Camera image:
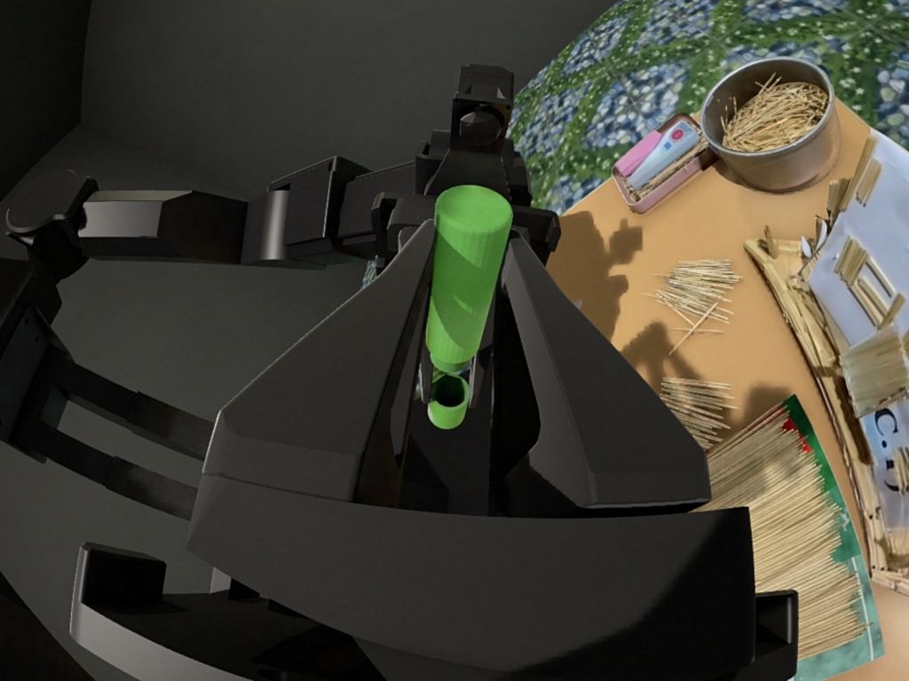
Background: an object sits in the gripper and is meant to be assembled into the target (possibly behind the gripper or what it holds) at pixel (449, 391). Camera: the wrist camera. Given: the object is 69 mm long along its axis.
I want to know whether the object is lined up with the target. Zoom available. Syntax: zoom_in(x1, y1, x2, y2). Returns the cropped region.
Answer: zoom_in(340, 260, 580, 500)
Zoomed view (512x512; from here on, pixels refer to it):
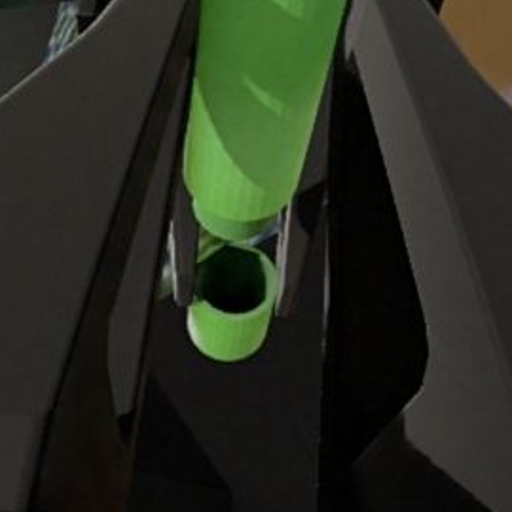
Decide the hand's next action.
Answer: Shift the object 2.1 mm right and 5.3 mm away from the camera. Then guide it straight in.
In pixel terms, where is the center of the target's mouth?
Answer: [234, 280]
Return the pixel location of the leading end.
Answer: [235, 204]
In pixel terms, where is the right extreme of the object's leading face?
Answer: [277, 211]
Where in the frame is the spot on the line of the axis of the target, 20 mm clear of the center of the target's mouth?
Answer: [242, 235]
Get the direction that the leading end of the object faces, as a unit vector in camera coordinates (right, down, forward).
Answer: [-0.10, 0.56, 0.82]
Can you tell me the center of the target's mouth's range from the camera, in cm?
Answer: 18.6 cm
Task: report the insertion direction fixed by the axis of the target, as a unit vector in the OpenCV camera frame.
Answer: [-0.08, 0.56, 0.83]
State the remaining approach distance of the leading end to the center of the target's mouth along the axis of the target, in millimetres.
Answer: 39.6 mm
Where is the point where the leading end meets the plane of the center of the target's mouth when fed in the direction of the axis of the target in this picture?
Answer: [221, 300]
